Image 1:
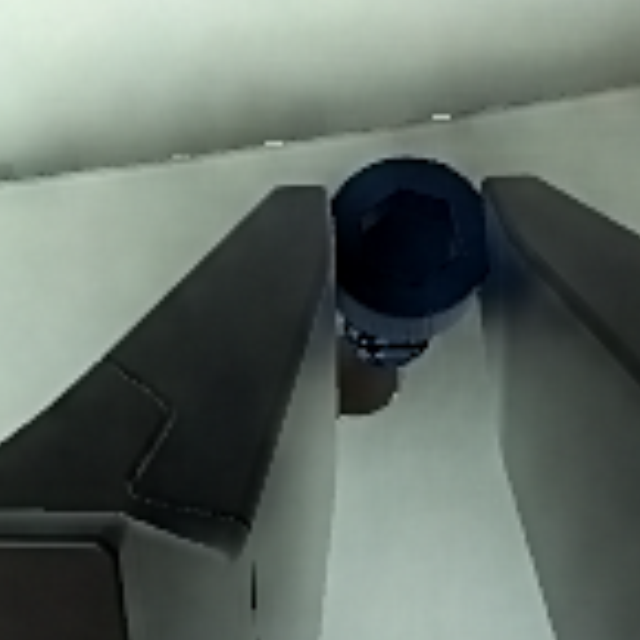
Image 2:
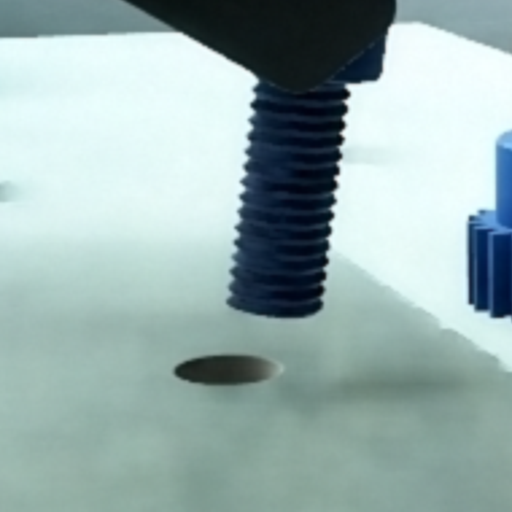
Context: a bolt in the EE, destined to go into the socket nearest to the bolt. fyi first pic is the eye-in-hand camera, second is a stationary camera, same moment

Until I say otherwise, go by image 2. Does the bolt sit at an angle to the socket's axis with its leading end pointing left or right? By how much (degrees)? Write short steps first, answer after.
Leading end at (274, 305)
10 mm back along its center line: (288, 190)
If it were straight, that would be at (271, 189)
The difference has a component of 17.5 px right
At about 12.21 px/mm, that's 17.5 / 12.21 = 1.4 mm
Its top leans asin(1.4 / 10) = 8° that way, so its leading end points left
Final answer: 8° left
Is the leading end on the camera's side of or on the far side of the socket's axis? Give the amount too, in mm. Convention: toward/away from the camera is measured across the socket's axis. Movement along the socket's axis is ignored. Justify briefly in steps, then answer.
Leading end at (274, 305), socket at (228, 368)
Gap along the axis ≈ 6.1 mm
Pushed straight in, it lands at (276, 375)
Its miss has a component of 8.0 px towards the camera
Scale that way ≈ 3.32 px/mm
Offset = 8.0 / 3.32 = 2.4 mm
Final answer: 2.4 mm to the camera's side
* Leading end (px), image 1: (389, 324)
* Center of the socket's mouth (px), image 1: (356, 367)
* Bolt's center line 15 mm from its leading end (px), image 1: (398, 282)
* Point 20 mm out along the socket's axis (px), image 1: (358, 353)
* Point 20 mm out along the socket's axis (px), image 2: (221, 138)
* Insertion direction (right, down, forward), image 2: [-0.03, 0.96, 0.28]
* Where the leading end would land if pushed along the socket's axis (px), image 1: (387, 330)
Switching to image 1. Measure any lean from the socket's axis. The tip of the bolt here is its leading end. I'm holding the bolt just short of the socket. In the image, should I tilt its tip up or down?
Up
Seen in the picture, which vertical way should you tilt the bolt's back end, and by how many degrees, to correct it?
Down, 8°
